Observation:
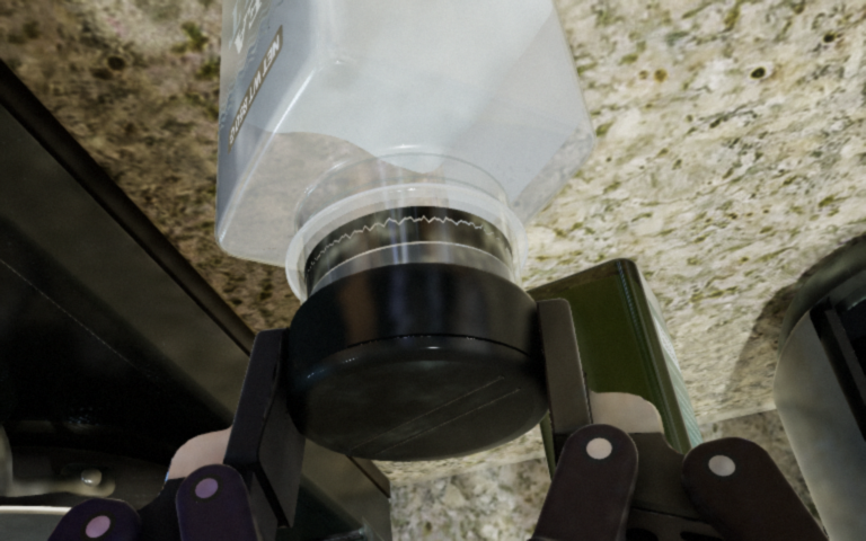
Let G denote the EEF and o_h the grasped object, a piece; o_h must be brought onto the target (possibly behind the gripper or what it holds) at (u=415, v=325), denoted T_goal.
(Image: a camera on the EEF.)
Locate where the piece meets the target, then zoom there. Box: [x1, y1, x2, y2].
[240, 140, 600, 500]
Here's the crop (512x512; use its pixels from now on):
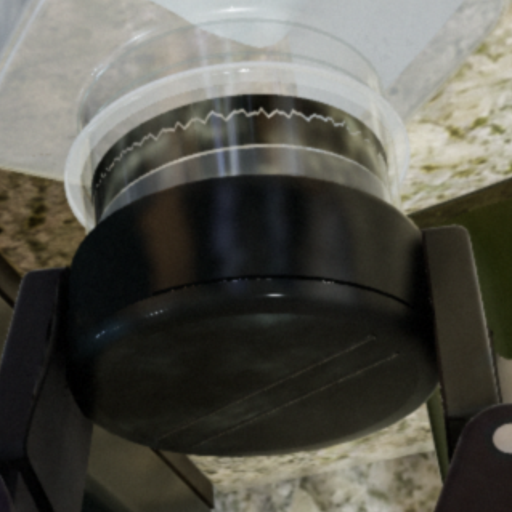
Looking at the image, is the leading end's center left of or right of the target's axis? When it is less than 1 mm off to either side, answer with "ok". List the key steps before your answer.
Leading end at (250, 273), target at (249, 263)
Gap along the axis ≈ 1.8 mm
Pushed straight on, it lands at (249, 263)
Its miss has a component of 0.2 px left
Scale that way ≈ 6.49 px/mm
Offset = 0.2 / 6.49 = 0.0 mm
Answer: ok
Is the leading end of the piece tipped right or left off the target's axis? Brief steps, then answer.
Leading end at (250, 273)
10 mm back along its center line: (253, 331)
If it were straight, that would be at (257, 331)
The difference has a component of 4.0 px left
At about 6.73 px/mm, that's 4.0 / 6.73 = 0.6 mm
Its tail end leans asin(0.6 / 10) = 3° that way, so its leading end points right
Answer: Right
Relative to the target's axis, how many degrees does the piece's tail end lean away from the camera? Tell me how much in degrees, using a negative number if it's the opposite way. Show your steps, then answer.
Leading end at (250, 273)
10 mm back along its center line: (253, 331)
If it were straight, that would be at (257, 331)
The difference has a component of 0.0 px toward the camera
At about 3.09 px/mm, that's 0.0 / 3.09 = 0.0 mm
Its tail end leans asin(0.0 / 10) = 0° that way
Answer: 0
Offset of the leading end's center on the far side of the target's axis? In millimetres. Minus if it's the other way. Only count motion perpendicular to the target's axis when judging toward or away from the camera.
0.2
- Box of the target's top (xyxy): [90, 172, 406, 336]
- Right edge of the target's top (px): (407, 243)
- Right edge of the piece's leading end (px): (429, 261)
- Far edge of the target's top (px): (258, 335)
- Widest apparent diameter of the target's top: 319 px
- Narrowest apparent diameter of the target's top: 161 px
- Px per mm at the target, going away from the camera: 3.3
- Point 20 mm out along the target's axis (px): (264, 381)
